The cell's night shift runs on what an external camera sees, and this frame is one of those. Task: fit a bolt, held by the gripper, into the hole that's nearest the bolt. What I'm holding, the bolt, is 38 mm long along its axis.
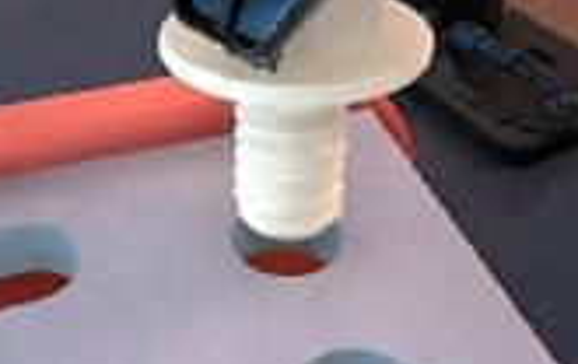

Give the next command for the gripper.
Swing the bolt's top 8° closer to the camera, pivoting on its leading end. Shift the bolt 0.7 mm farther from the camera. Then slide it straight in.
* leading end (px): (287, 218)
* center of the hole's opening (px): (286, 237)
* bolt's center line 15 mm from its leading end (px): (290, 120)
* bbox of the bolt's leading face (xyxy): [239, 194, 335, 245]
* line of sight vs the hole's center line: 48°
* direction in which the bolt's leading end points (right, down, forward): [0.05, 0.85, 0.52]
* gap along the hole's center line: 4.0 mm
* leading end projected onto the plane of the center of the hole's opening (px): (286, 240)
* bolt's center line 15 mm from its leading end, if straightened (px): (289, 129)
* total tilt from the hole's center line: 8°
